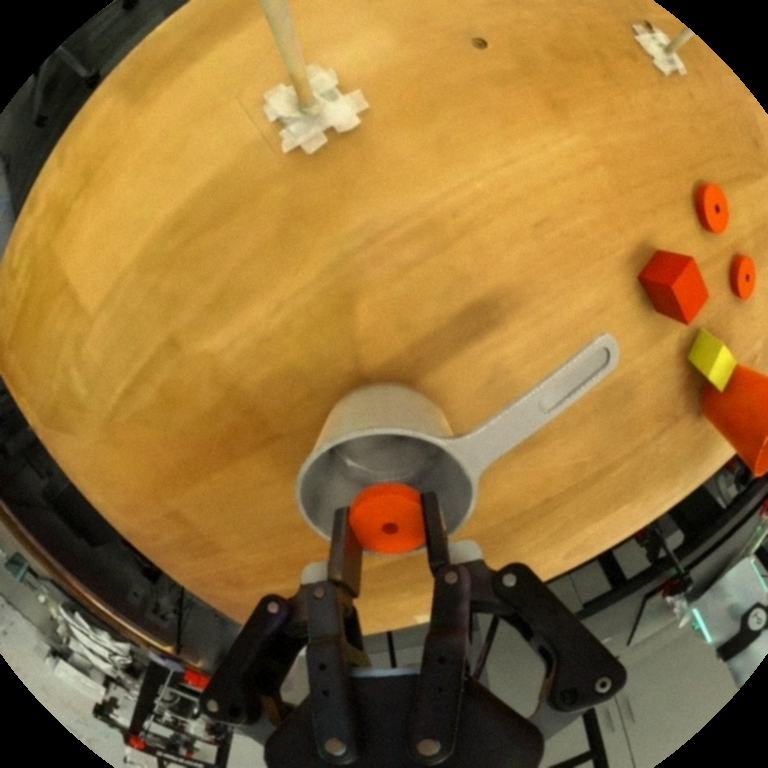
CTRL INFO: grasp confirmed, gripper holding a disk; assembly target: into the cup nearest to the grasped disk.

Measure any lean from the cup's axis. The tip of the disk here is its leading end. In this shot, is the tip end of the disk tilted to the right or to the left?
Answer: It's tilted to the right.

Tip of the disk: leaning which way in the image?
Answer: Right

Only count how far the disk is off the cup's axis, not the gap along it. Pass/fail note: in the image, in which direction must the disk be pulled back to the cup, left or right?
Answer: Left

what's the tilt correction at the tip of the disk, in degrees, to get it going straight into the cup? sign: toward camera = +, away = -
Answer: +6°

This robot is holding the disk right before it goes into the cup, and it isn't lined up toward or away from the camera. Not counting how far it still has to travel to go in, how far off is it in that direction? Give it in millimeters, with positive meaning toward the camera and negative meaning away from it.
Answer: -1.1 mm

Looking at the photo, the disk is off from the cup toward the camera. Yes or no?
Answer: No

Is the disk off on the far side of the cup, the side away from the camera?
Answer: Yes
